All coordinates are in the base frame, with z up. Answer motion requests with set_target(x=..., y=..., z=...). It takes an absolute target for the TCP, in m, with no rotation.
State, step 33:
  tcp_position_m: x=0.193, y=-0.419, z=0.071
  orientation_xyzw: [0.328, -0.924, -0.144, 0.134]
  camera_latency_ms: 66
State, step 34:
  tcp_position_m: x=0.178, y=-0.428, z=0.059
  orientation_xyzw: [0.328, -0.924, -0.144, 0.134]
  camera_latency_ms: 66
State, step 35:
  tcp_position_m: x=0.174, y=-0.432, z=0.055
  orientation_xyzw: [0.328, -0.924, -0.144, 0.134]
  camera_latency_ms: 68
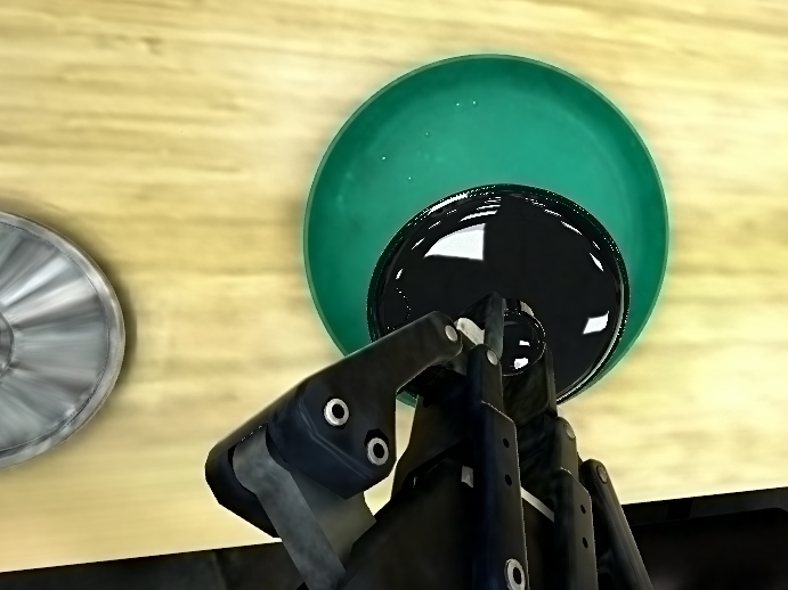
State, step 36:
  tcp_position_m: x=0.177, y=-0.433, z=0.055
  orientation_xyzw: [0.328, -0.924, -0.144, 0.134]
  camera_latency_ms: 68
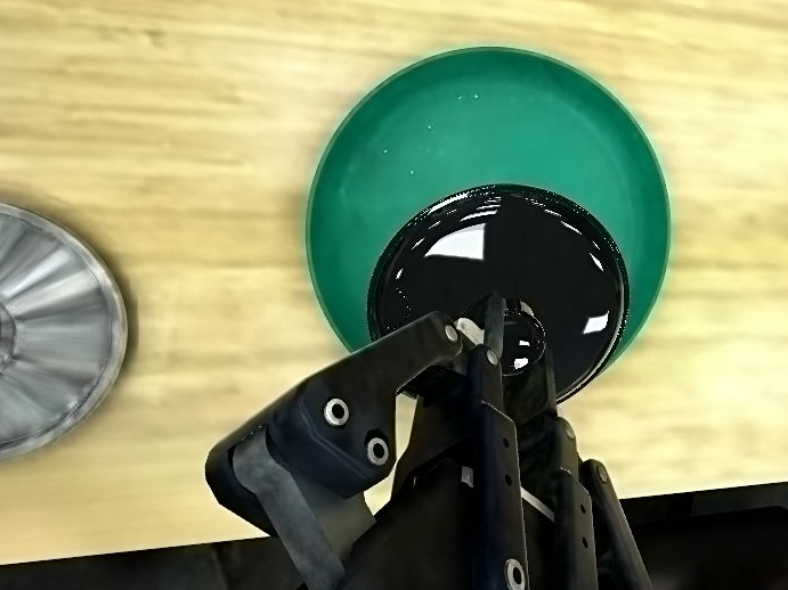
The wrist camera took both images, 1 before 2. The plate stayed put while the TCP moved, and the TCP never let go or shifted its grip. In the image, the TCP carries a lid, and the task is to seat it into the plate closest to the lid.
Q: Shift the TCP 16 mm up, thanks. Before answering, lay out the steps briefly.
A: Now at x=0.177, y=-0.433, z=0.055
Move by x=0.000, y=0.000, z=0.016
x: 0.177 + 0.000 = 0.177
y: -0.433 + 0.000 = -0.433
z: 0.055 + 0.016 = 0.071
So: set_target(x=0.177, y=-0.433, z=0.071)

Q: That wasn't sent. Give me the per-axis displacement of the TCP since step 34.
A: x=-0.001, y=-0.005, z=-0.004

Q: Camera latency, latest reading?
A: 68 ms
